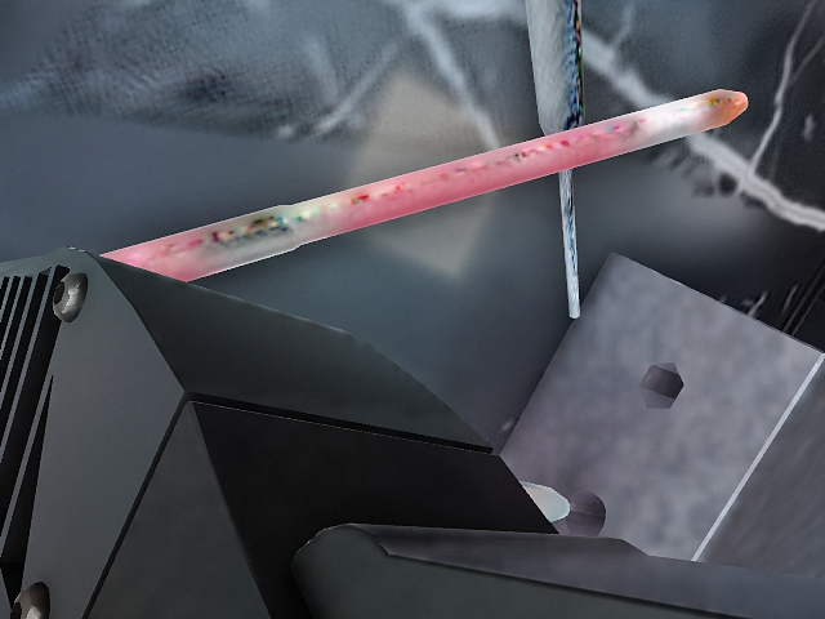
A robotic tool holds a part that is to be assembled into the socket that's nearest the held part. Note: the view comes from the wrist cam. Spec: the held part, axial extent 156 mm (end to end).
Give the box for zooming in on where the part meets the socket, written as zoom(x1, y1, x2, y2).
zoom(490, 450, 620, 580)
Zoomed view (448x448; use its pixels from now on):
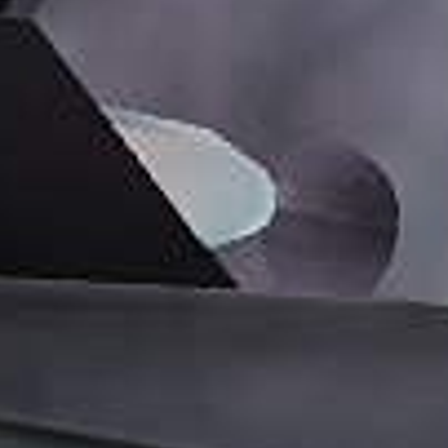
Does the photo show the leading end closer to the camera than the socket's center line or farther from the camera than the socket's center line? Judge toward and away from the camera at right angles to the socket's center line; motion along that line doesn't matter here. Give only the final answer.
Farther
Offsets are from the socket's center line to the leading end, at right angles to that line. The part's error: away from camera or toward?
Away from the camera.
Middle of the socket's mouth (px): (328, 221)
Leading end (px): (250, 199)
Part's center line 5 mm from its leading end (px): (195, 187)
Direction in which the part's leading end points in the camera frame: [0.78, 0.29, 0.55]
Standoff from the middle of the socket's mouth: 4 mm
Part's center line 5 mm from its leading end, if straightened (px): (193, 187)
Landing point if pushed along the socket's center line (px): (299, 208)
